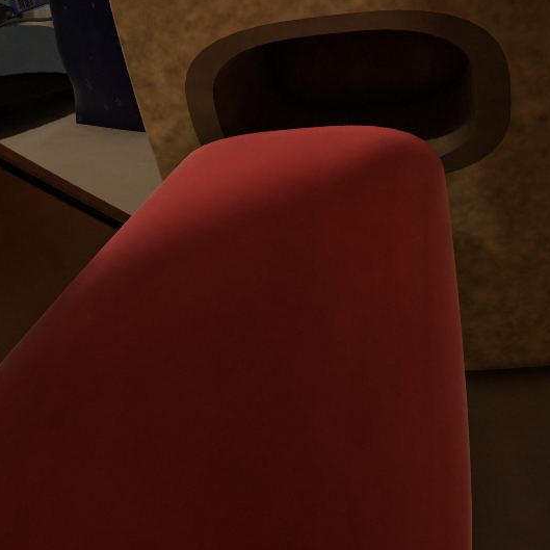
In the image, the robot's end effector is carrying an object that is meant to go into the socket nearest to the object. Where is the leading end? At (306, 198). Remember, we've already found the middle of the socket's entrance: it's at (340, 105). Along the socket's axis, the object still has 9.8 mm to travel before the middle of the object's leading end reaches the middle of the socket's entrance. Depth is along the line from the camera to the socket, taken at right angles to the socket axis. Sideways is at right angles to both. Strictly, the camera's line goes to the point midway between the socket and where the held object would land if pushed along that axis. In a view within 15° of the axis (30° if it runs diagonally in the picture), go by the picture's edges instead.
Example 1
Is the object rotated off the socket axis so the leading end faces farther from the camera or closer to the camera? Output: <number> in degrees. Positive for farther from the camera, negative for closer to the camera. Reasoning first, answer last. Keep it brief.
If it were straight, the object would be seen about 36° from end-on
It's seen about 30° from end-on
Its tail end leans 36 - 30 = 6° closer to the camera, so its leading end points farther from the camera
Answer: 6

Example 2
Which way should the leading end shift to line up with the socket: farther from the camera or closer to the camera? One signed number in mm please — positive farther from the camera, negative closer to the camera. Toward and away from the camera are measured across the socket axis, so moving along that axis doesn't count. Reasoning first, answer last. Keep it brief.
Leading end at (306, 198), socket at (340, 105)
Gap along the axis ≈ 9.8 mm
Pushed straight in, it lands at (320, 165)
Its miss has a component of 63.4 px farther from the camera
Scale that way ≈ 5.57 px/mm
Offset = 63.4 / 5.57 = 11.4 mm
Answer: -11.4

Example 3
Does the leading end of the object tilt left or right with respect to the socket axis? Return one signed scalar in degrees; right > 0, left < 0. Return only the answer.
-1

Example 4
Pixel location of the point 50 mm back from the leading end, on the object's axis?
(186, 504)

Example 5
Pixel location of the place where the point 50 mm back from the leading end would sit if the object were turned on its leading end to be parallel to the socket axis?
(166, 518)

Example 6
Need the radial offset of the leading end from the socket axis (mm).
11.4 mm
